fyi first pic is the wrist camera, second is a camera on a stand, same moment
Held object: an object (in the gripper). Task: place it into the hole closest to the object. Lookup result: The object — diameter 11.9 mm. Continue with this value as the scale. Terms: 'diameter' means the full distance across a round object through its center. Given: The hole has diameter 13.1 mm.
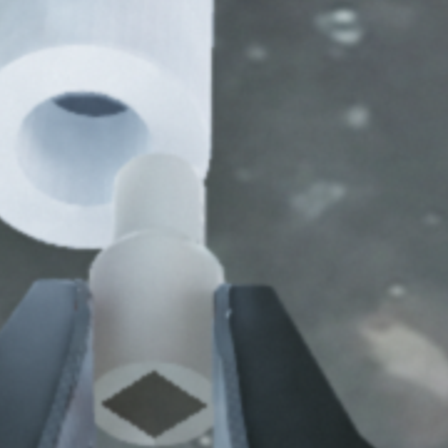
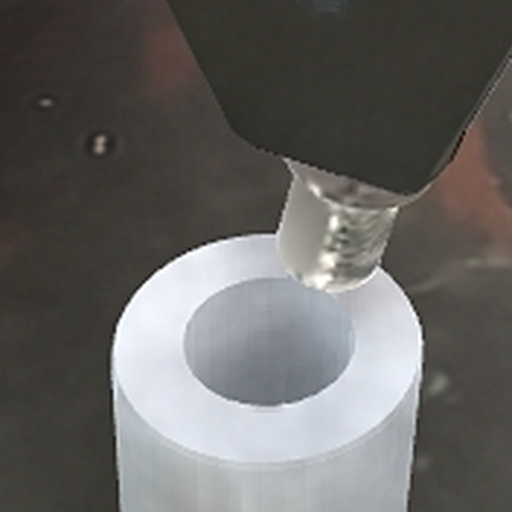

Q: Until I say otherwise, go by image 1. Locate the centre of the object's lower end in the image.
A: (159, 182)

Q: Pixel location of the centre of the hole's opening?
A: (84, 149)

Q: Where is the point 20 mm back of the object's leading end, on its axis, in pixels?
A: (155, 356)

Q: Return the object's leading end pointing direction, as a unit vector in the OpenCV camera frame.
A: [0.04, -0.59, 0.81]

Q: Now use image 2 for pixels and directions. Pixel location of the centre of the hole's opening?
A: (270, 338)

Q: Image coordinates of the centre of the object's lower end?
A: (327, 253)

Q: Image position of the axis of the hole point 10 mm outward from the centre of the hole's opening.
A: (272, 243)

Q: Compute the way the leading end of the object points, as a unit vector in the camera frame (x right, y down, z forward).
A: [-0.29, 0.76, 0.58]

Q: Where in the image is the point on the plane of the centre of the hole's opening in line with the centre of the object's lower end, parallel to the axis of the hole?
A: (325, 283)

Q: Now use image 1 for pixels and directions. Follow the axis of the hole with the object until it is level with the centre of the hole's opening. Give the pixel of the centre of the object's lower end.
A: (160, 160)

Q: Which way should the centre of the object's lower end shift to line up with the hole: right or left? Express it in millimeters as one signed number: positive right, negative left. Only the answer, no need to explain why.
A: -7.3

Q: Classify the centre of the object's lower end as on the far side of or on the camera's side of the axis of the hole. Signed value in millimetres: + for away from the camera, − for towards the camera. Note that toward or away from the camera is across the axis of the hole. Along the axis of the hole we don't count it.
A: +0.6

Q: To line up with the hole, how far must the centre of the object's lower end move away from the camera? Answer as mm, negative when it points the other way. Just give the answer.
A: -0.6

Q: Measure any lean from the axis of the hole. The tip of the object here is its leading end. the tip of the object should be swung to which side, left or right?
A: right

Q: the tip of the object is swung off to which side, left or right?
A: left

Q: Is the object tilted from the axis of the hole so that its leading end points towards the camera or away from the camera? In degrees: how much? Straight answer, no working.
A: towards, 11°

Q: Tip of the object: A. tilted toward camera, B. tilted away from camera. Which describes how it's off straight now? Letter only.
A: A

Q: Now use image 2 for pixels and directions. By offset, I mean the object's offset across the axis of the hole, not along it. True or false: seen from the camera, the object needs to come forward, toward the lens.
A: True

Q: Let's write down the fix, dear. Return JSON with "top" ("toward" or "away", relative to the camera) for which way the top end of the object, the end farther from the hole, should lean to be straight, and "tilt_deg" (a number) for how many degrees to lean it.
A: {"top": "away", "tilt_deg": 4}

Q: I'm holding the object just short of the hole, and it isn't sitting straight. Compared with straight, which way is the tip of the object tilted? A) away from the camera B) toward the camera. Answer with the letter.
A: A
